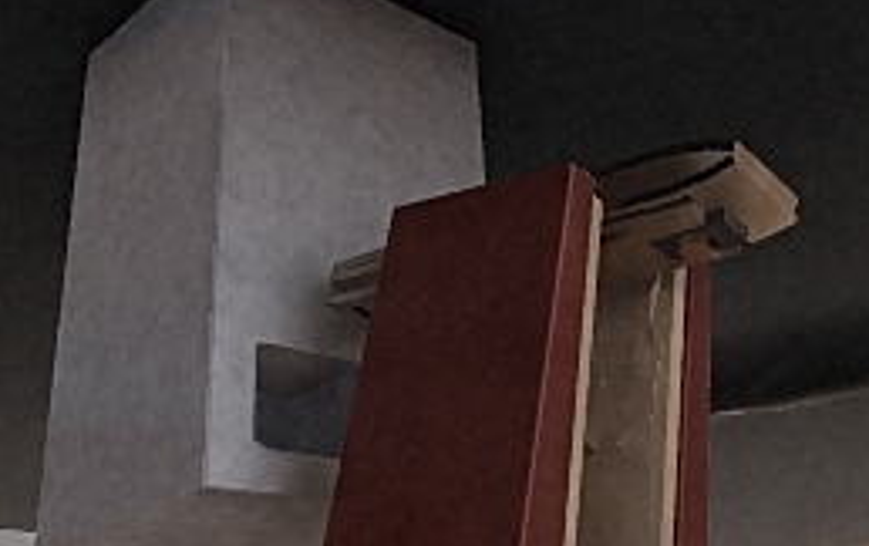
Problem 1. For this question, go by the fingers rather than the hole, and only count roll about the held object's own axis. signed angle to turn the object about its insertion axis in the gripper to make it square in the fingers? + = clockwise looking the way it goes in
-6°

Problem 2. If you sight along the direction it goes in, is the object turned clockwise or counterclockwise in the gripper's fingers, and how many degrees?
Clockwise, 6 degrees

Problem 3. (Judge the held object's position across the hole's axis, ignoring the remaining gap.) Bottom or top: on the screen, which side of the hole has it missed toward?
top

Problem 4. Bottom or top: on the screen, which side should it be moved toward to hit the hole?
bottom

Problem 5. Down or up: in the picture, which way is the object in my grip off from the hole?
up

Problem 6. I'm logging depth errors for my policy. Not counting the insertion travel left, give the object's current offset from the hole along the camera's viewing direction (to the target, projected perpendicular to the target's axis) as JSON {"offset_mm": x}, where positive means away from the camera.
{"offset_mm": 9}

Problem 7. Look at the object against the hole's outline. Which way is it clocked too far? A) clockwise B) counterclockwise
A

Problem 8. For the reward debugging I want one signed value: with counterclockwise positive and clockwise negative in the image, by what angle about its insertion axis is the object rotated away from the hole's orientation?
-10°

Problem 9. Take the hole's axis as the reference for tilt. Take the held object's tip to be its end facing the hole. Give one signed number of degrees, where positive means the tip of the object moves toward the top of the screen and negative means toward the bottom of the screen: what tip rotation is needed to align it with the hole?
-9

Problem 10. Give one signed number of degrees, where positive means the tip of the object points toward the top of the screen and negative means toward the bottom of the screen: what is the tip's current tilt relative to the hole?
9
